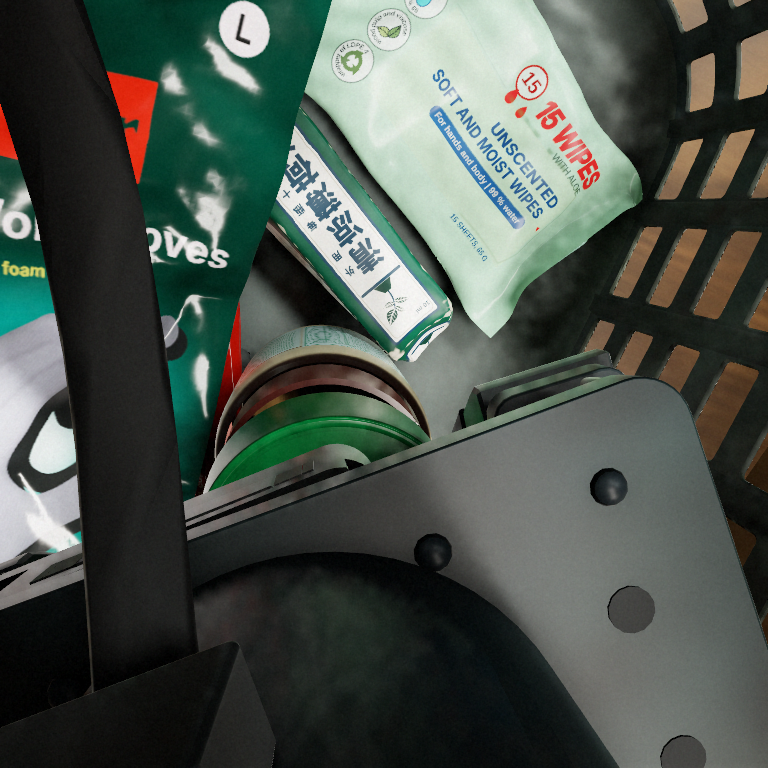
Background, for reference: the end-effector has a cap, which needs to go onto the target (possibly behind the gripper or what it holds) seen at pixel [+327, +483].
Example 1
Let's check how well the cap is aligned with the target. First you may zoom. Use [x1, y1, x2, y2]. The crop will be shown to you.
[160, 280, 620, 740]
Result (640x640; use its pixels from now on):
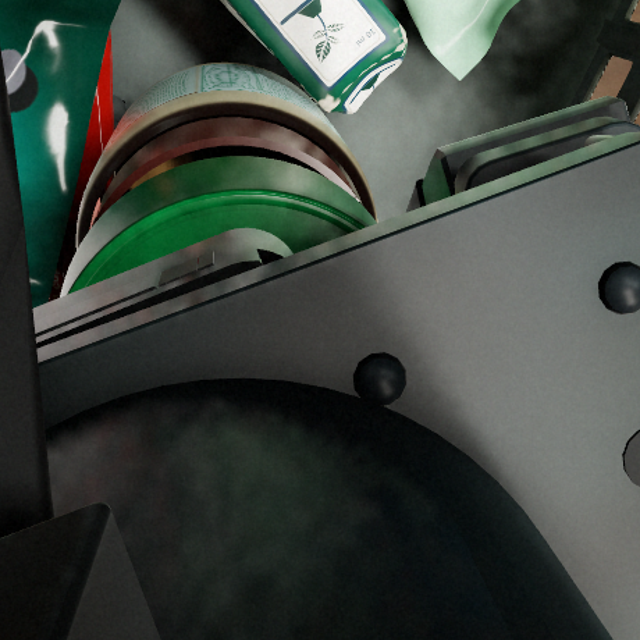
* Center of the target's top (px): (233, 282)
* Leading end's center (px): (236, 323)
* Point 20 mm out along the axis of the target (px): (237, 325)
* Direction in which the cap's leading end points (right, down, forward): [-0.15, -0.24, 0.96]
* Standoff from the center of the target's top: 3.8 mm
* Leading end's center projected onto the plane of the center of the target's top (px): (235, 315)

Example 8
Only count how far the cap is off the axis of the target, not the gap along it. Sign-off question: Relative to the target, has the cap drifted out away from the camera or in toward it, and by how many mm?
Out away from the camera, 6.8 mm

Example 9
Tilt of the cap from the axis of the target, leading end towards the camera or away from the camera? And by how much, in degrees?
Towards, 1°

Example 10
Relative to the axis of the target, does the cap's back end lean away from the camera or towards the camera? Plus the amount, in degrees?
Away, 1°
